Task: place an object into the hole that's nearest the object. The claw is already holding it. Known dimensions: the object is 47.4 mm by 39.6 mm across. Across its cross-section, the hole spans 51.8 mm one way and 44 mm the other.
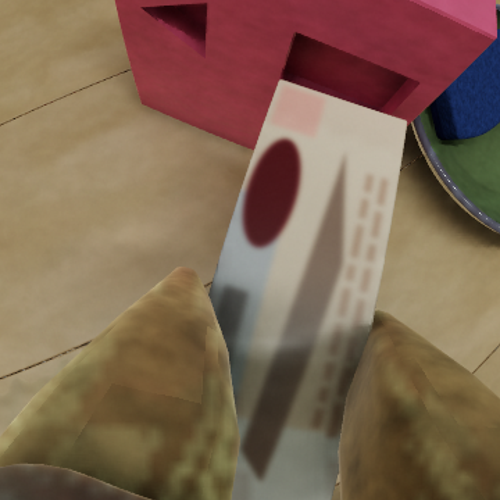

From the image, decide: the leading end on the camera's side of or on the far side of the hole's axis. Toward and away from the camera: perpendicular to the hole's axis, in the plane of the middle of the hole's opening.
camera's side
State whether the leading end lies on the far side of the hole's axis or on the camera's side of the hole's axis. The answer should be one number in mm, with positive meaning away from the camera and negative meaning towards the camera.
-1.9
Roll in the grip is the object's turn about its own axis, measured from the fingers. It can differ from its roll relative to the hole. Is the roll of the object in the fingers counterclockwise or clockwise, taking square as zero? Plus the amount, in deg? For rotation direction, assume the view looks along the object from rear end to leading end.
counterclockwise, 2 degrees
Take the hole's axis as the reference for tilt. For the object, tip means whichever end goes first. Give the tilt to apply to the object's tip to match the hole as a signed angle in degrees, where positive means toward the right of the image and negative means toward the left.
+2°
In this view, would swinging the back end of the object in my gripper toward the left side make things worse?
No
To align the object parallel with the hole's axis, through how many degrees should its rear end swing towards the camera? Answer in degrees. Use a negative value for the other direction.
1
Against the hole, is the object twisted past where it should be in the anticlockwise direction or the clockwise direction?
anticlockwise
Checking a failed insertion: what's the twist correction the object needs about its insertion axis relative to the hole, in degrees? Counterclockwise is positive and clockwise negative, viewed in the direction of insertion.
-3°
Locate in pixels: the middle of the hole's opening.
(341, 86)
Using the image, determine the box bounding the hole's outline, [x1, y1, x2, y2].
[275, 31, 420, 129]
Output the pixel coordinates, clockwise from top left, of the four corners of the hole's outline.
(294, 31), (420, 82), (378, 129), (275, 89)
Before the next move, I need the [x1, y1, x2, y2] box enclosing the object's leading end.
[269, 77, 408, 157]
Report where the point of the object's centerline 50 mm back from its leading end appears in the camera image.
(300, 249)
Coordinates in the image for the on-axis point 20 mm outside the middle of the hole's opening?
(329, 127)
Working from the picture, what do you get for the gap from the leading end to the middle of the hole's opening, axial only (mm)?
18.9 mm
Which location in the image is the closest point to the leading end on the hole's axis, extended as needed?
(330, 124)
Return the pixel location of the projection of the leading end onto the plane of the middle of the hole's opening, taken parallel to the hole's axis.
(343, 84)
